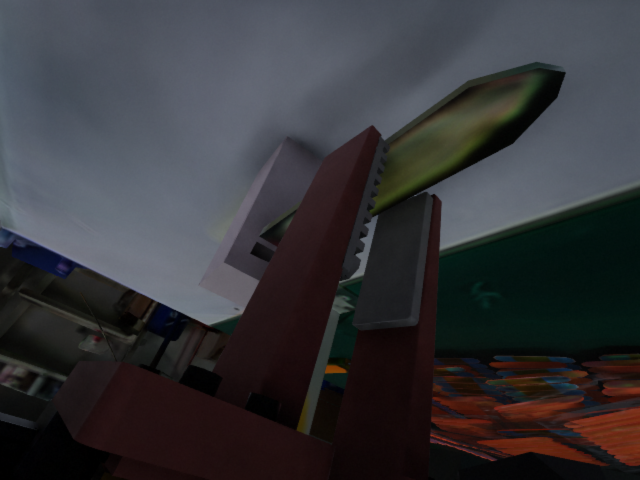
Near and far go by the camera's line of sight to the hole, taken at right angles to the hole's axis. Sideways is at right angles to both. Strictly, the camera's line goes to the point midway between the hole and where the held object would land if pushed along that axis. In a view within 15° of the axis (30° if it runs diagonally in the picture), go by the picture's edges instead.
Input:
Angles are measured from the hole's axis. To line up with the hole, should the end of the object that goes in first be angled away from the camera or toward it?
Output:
away
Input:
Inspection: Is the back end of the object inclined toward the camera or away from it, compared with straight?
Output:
The back end is inclined 12.1° away from the camera.
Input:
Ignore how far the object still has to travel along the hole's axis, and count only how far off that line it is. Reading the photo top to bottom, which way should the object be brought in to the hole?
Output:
Toward the bottom
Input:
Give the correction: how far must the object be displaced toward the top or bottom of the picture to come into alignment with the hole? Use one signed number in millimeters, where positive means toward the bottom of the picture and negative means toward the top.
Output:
+3.6 mm
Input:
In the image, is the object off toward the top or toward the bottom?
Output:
Top
